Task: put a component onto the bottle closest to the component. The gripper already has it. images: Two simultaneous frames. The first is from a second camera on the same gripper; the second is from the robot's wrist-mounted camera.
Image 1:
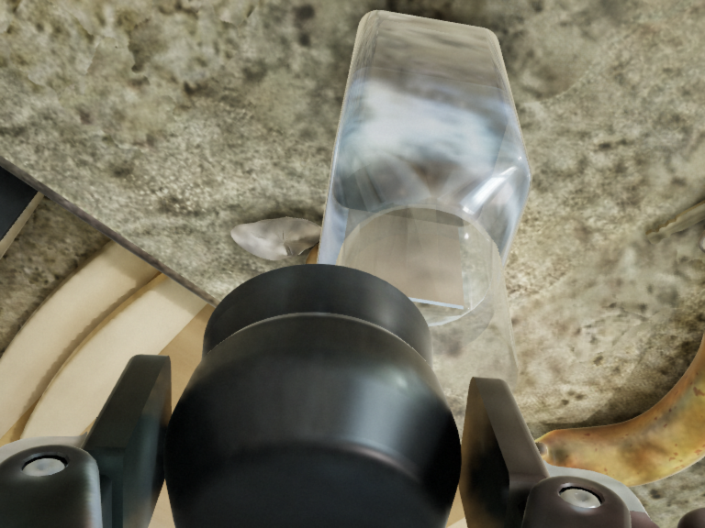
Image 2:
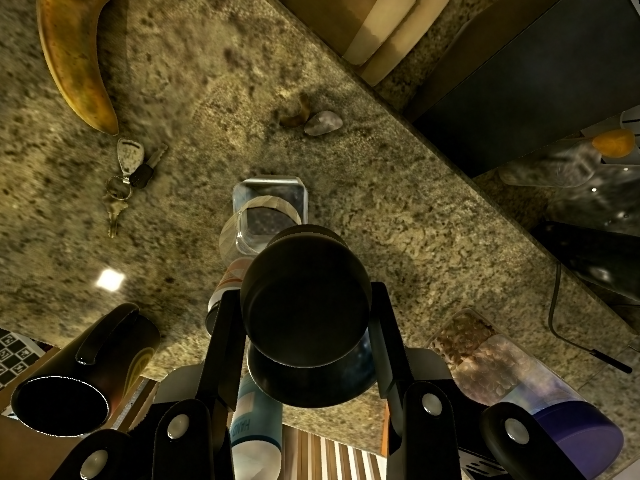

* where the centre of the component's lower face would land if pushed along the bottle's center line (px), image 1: (321, 336)
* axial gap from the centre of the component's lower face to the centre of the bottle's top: 5.7 mm
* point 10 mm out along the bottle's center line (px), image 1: (418, 415)
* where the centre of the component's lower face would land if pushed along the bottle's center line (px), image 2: (306, 263)
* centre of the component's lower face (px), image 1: (318, 354)
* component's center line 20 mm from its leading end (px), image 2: (307, 288)

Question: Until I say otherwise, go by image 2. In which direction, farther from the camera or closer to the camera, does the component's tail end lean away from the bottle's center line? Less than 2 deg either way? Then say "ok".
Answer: ok
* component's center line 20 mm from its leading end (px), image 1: (314, 428)
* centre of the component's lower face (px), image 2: (307, 268)

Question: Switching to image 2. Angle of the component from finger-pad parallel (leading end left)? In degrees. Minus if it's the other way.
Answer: -0.1

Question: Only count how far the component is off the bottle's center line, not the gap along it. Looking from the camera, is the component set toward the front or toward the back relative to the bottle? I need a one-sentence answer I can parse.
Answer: It is set toward the back.

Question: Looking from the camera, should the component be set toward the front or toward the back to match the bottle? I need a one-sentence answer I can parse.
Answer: It should be set toward the front.
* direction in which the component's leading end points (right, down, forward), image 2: [-0.05, -0.32, 0.95]

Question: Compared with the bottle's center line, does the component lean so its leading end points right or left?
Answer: right

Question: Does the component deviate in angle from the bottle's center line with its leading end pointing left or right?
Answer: right
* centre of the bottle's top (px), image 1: (418, 381)
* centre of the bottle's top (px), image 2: (262, 248)
